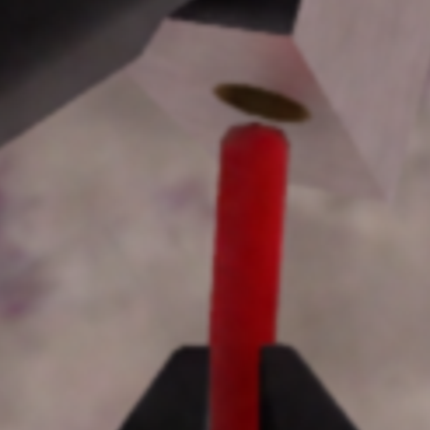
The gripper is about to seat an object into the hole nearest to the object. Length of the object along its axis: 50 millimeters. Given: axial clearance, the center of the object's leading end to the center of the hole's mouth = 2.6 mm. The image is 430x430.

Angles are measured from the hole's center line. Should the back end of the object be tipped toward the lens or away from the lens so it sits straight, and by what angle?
Toward the lens, 15°
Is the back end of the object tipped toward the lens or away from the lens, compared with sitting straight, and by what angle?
Away from the lens, 15°
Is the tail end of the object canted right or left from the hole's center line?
right
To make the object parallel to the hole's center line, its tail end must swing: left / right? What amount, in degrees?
left, 12°
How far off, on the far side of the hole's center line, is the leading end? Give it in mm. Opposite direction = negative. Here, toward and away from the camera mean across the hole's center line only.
-2.9
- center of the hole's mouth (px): (261, 103)
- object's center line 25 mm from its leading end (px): (238, 390)
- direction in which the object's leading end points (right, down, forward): [0.06, -0.99, -0.15]
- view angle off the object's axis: 89°
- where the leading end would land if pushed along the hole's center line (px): (264, 95)
